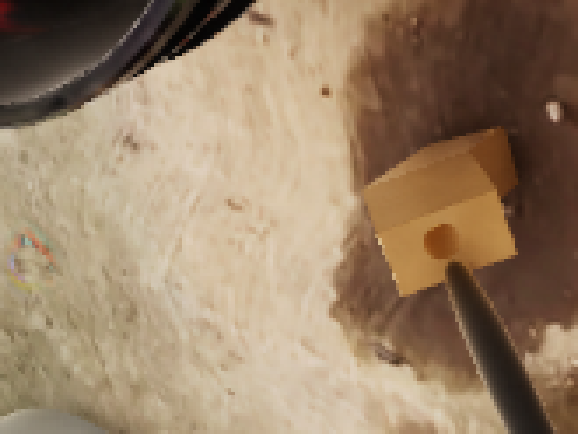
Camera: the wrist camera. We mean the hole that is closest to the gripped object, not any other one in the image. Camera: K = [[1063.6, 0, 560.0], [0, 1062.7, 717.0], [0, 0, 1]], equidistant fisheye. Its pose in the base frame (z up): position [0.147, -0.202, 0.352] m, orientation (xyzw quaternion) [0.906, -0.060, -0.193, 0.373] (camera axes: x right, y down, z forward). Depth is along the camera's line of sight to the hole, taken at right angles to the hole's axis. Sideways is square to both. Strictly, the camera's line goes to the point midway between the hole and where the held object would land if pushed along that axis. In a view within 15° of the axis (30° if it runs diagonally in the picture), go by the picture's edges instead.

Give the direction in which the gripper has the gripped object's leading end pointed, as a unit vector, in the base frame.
[-0.52, 0.19, -0.83]
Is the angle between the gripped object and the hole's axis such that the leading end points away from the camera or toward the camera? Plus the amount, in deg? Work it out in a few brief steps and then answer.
If it were straight, the gripped object would be seen about 23° from end-on
It's seen about 27° from end-on
Its back end leans 27 - 23 = 4° away from the camera, so its leading end points toward the camera
Answer: toward, 4°
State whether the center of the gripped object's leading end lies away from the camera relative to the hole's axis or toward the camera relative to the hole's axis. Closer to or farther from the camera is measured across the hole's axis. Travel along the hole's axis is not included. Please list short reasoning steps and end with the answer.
Leading end at (453, 266), hole at (442, 241)
Gap along the axis ≈ 3.5 mm
Pushed straight in, it lands at (451, 262)
Its miss has a component of 22.2 px away from the camera
Scale that way ≈ 3.08 px/mm
Offset = 22.2 / 3.08 = 7.2 mm
Answer: away
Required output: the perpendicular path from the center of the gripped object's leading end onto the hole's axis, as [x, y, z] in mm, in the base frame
[0.1, 7.2, 1.0]
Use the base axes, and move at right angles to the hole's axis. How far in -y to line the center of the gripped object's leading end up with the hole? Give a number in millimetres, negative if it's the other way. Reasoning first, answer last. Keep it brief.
Move right ≈ 0.5 mm, along [0.85, 0.13, -0.51]
Move away from the camera ≈ -7.2 mm, along [0.05, -0.98, -0.17]
y: 0.5 × 0.13 + -7.2 × -0.98 = 7.1 mm
Answer: -7.1
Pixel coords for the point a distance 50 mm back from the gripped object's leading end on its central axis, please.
(491, 345)
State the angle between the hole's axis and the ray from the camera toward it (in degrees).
22°
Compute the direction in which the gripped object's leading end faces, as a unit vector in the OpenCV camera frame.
[-0.27, -0.74, 0.62]
